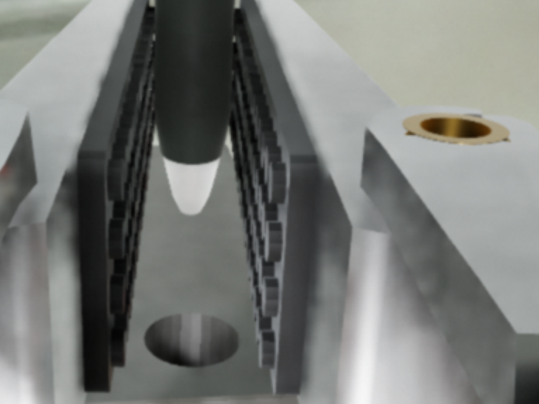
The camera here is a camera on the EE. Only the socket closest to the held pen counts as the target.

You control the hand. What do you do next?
Tilt the held pen's rear end 3° further from the camera, pivoting on its leading end. Move the held pen 1.8 mm further from the camera. Then guide it straight in.
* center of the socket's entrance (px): (192, 338)
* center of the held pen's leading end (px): (190, 210)
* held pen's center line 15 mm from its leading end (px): (192, 121)
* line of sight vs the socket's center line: 56°
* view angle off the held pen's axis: 62°
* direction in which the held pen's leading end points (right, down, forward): [-0.02, 0.87, 0.49]
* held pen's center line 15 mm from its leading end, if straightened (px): (193, 119)
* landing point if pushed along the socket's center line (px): (185, 344)
